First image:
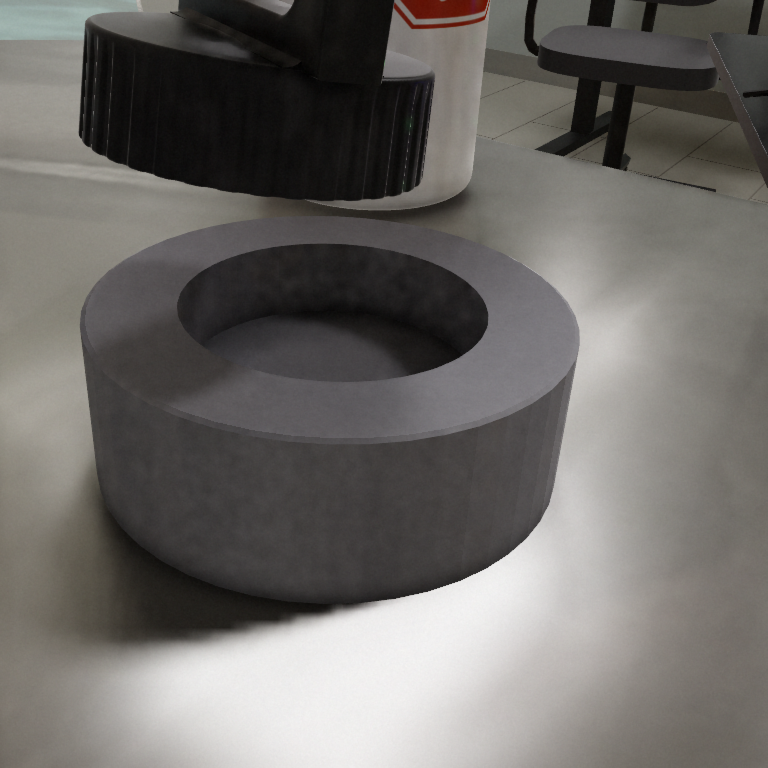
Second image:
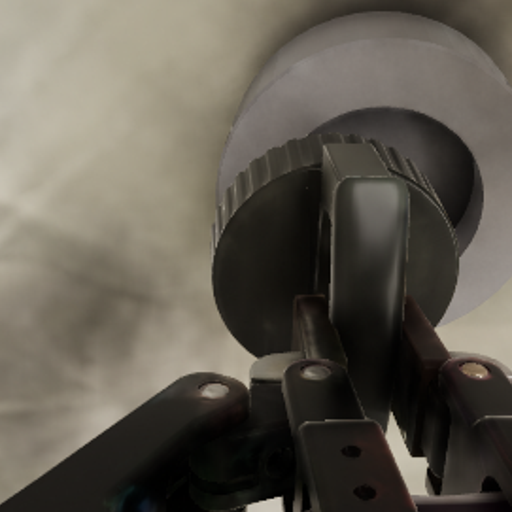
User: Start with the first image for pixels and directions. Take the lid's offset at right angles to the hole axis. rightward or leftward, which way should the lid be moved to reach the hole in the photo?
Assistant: rightward
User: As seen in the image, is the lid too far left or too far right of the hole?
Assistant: Too far left
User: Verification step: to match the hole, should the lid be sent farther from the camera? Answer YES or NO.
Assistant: YES
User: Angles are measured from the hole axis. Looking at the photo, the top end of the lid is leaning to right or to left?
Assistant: right
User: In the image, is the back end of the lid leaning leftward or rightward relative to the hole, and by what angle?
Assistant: Rightward, 6°
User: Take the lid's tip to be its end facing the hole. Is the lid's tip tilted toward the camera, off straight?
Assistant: Yes.
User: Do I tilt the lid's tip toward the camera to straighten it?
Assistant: No.
